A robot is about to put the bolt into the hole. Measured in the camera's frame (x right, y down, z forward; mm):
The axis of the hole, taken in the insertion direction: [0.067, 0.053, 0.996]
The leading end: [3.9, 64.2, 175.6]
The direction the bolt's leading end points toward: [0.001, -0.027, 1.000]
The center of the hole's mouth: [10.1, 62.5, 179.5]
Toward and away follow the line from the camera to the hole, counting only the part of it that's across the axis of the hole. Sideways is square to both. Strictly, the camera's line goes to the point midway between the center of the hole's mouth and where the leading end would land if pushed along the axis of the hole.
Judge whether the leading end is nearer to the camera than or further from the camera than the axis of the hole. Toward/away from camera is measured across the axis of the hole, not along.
Further
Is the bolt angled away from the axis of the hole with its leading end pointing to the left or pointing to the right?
Left
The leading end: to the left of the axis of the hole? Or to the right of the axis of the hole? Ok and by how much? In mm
Left, 5.7 mm
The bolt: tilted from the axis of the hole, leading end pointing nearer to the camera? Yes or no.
Yes
